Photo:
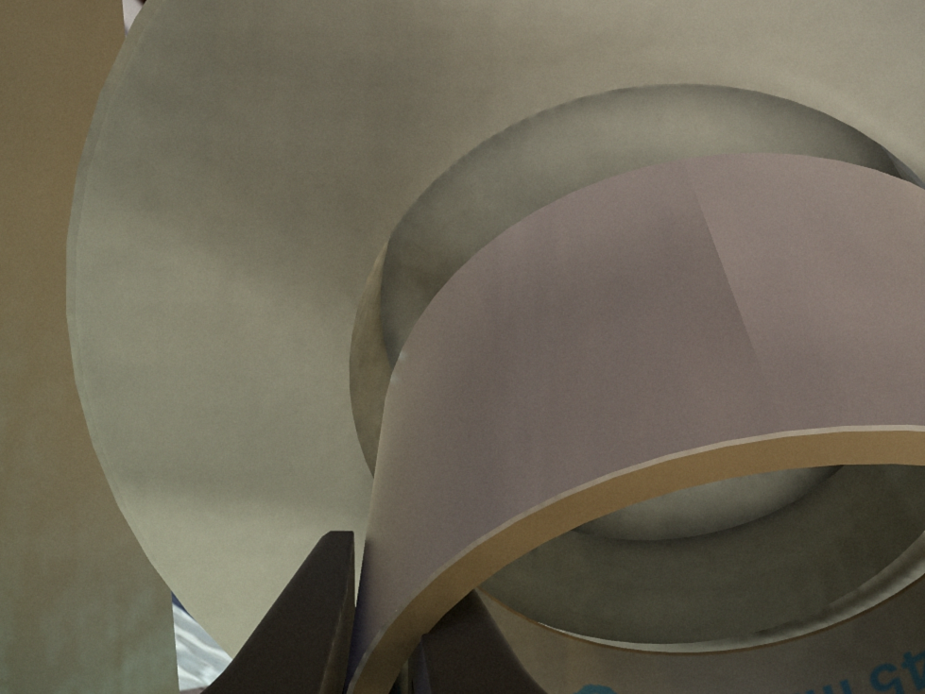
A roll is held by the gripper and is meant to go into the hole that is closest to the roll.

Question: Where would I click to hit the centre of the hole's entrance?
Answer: (657, 399)
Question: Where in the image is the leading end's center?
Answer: (707, 455)
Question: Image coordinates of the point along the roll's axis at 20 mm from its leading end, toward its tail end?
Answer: (738, 574)
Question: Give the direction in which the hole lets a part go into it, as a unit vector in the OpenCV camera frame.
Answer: [0.11, -0.42, 0.90]
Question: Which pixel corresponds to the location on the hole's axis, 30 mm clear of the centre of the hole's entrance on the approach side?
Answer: (679, 531)
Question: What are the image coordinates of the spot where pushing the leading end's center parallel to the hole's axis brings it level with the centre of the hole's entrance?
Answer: (698, 417)
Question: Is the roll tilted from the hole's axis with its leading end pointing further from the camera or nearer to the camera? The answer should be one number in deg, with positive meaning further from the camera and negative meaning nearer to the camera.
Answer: -10
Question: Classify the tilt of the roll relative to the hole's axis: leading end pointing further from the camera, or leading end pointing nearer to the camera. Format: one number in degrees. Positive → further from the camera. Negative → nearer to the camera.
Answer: -10
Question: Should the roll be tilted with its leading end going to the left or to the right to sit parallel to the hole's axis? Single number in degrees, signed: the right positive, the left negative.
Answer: +2
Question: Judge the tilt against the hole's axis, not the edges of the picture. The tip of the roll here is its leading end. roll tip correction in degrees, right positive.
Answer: 2
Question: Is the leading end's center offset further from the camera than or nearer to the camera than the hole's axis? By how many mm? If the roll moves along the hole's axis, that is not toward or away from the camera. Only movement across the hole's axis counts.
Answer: 3.7 mm further
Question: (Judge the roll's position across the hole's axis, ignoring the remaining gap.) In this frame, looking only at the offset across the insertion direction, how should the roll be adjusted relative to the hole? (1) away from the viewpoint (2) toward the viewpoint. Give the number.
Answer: 2
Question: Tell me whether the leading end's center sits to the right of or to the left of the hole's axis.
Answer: Right
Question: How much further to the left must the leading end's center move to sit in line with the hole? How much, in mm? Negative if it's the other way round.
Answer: +4.8
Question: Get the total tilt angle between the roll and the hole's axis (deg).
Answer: 10
